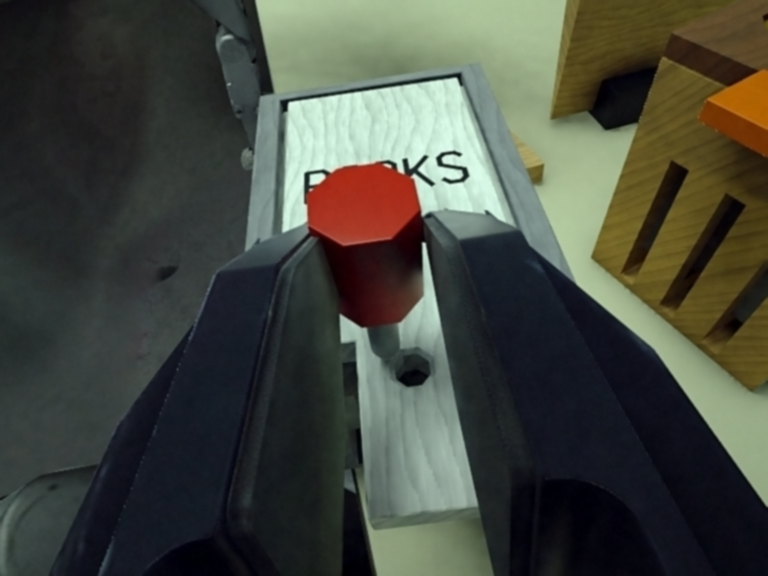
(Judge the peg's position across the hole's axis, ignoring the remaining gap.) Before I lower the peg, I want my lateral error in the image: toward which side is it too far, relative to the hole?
The left.
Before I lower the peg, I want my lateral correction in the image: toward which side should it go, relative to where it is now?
The right.
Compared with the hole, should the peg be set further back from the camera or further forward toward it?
Further forward
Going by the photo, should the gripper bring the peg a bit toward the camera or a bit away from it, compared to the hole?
A bit toward the camera, 3.8 mm.
